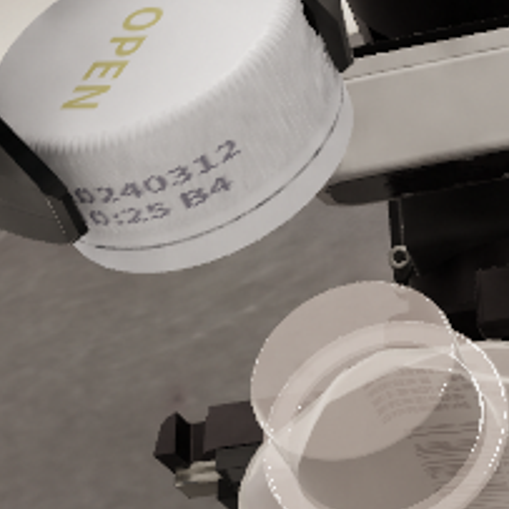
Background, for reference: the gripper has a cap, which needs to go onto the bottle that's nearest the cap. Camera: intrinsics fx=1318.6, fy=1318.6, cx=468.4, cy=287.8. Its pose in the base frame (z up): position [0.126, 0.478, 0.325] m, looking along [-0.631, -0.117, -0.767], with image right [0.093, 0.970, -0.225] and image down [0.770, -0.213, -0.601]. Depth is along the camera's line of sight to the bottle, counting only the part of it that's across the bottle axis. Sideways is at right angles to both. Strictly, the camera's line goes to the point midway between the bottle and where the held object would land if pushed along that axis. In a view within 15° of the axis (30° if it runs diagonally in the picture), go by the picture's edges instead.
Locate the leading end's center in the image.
x=207, y=159
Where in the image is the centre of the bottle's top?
x=351, y=365
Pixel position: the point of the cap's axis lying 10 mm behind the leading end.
x=161, y=79
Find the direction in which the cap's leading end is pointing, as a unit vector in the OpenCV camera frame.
[0.28, 0.66, 0.69]
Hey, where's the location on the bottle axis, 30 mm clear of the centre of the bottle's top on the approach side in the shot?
x=260, y=193
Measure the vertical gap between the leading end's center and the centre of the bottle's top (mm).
33.8
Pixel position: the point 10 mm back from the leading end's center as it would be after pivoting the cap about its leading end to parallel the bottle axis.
x=166, y=84
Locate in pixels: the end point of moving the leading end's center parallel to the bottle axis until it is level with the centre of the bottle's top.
x=317, y=356
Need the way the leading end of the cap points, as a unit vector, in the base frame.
[0.10, 0.05, -0.99]
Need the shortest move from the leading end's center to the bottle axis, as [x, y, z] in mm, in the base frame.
[2.4, 4.0, 0.0]
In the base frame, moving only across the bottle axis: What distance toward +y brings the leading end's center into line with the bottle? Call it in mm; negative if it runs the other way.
4.0
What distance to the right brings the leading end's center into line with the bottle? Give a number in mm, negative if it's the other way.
2.9
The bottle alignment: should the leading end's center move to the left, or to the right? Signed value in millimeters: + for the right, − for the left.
2.9
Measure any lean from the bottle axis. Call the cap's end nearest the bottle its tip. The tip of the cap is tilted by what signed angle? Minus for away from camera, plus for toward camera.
+6°
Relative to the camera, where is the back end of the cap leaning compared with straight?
Away from the camera
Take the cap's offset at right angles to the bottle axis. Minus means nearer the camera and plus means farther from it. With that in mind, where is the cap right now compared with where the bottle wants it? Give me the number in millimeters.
+3.6 mm
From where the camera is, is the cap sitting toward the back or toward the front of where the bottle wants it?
back
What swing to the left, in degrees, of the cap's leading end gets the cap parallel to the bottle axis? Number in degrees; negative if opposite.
1
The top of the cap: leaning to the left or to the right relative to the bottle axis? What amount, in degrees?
1° left
